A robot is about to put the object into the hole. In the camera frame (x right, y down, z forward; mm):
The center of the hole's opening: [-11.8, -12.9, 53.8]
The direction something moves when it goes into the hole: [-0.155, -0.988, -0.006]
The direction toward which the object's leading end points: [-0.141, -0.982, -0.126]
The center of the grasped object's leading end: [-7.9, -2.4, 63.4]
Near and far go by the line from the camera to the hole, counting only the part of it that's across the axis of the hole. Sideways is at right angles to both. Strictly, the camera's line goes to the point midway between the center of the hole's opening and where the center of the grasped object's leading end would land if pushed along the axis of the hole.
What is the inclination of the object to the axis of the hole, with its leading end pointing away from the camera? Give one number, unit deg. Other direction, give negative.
-7
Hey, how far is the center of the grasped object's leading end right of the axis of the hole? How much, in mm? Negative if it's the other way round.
3.6
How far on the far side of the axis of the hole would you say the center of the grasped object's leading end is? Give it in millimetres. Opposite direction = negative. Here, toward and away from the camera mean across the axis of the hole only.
9.2
